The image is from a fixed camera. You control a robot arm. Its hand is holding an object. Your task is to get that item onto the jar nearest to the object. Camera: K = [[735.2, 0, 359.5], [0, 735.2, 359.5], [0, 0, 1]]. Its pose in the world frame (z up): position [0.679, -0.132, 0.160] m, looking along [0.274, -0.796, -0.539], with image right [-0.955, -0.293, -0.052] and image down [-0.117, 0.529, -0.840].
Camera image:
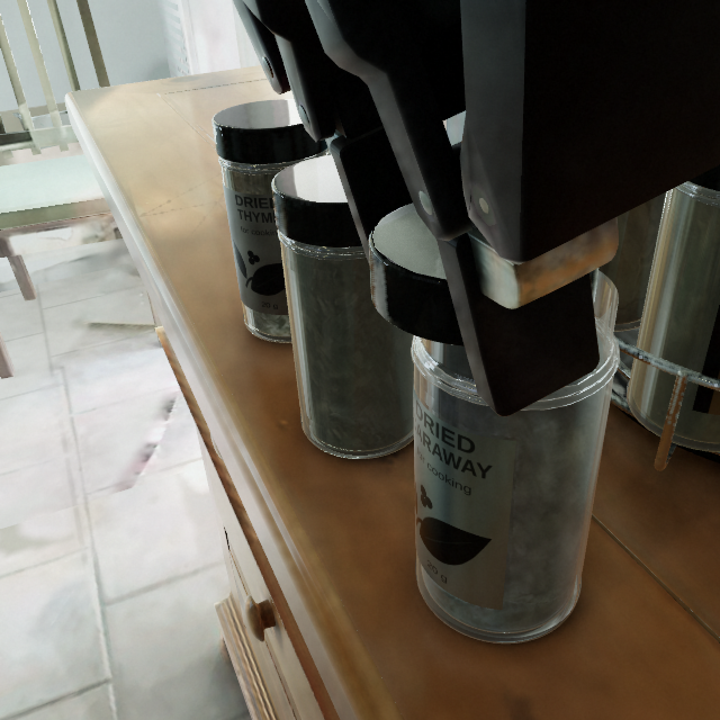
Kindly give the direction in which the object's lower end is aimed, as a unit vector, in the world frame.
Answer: [-0.01, 0.00, -1.00]
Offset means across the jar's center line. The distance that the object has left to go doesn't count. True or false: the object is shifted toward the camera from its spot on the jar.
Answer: True
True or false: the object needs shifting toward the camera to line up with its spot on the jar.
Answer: False
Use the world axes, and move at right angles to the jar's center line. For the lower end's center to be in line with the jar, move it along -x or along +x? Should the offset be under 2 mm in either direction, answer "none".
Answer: -x
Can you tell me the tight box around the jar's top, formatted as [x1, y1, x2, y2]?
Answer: [419, 248, 617, 339]
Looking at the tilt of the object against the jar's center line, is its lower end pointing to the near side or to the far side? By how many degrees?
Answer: Far side, 0.2°
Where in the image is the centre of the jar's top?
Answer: (516, 289)
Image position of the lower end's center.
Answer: (480, 290)
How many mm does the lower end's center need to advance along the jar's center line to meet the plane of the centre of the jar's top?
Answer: 1.8 mm
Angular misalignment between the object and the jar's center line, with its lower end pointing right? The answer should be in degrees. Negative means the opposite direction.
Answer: 0.4
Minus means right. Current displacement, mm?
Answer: 7.3 mm
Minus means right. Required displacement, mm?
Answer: -7.3 mm
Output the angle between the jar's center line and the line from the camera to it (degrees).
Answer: 62.8°
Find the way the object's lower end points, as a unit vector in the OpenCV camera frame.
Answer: [0.06, 0.84, 0.54]
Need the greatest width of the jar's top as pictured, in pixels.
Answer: 198 px
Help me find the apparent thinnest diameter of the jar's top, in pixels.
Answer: 90 px
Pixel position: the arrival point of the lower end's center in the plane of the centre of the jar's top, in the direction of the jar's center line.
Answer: (480, 298)
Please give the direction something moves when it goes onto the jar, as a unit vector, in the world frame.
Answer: [0.00, 0.00, -1.00]
